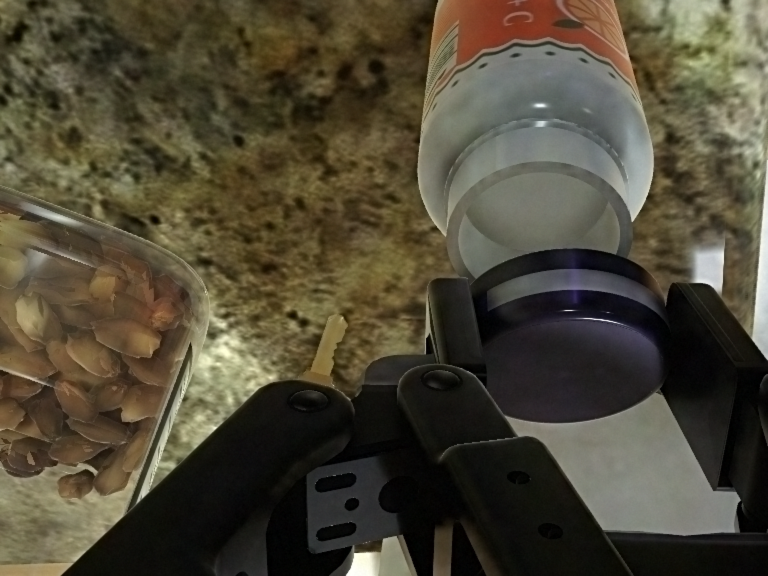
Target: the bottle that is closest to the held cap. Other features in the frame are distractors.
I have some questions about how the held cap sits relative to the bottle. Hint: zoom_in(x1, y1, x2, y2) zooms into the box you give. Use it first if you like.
zoom_in(378, 50, 768, 440)
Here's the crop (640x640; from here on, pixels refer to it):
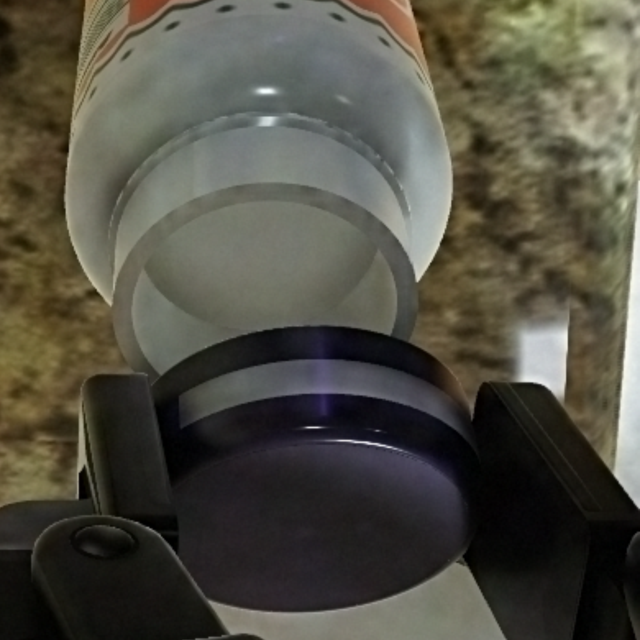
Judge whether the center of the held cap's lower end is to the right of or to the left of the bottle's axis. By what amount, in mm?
Right, 2.8 mm
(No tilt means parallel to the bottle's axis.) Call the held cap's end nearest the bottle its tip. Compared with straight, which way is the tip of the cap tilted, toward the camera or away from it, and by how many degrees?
Toward the camera, 13°
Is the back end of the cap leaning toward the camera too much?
No
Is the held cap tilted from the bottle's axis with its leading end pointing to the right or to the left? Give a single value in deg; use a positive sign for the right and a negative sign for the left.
-1
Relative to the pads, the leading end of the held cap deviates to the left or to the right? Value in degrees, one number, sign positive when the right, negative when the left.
+1
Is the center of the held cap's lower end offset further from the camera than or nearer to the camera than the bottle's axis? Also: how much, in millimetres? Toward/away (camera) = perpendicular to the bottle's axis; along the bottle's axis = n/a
Further, 12.1 mm
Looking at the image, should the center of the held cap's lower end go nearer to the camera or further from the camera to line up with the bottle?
Nearer
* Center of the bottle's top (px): (262, 312)
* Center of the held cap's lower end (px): (296, 429)
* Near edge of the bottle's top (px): (251, 182)
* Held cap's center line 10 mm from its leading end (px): (303, 499)
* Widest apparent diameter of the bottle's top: 308 px
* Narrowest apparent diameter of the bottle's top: 241 px
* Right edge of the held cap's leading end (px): (468, 415)
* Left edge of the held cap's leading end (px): (130, 442)
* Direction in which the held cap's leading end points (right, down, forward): [0.04, -0.79, 0.61]
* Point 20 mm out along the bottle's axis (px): (270, 421)
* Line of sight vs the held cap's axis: 54°
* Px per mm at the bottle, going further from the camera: 6.8
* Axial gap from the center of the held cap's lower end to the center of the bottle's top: 7.6 mm
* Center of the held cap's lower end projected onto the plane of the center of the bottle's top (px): (292, 388)
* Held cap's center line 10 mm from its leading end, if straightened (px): (301, 486)
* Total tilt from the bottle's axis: 13°
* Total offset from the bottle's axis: 12.4 mm
